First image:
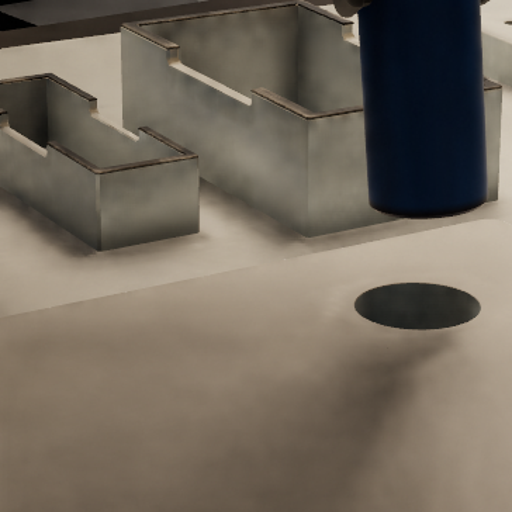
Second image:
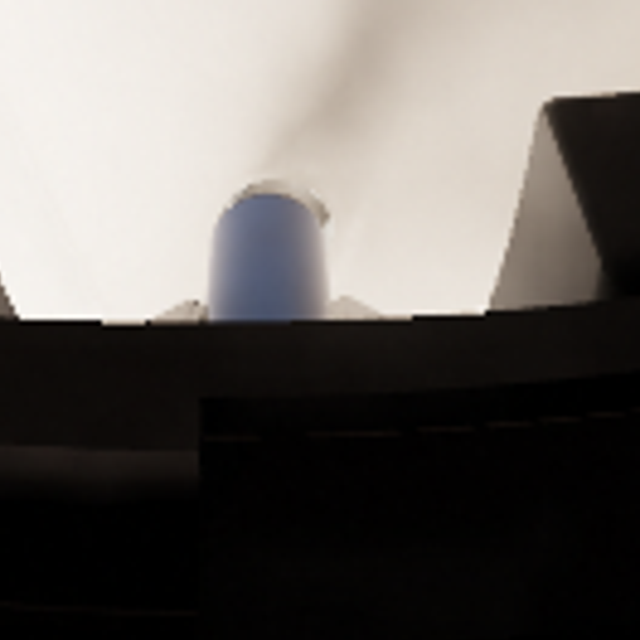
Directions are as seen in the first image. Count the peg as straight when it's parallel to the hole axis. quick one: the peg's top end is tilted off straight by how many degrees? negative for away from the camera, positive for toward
-3°
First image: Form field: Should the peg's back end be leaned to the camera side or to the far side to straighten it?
The back end should be leaned 3° to the camera side.
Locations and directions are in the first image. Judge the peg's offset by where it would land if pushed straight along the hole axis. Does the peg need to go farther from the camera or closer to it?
Farther from the camera, by 5.1 mm.
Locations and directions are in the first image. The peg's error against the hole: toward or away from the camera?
Toward
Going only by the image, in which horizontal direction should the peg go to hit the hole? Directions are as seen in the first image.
Leftward
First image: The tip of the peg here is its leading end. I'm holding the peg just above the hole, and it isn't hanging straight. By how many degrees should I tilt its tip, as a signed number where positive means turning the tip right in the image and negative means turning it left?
-4°
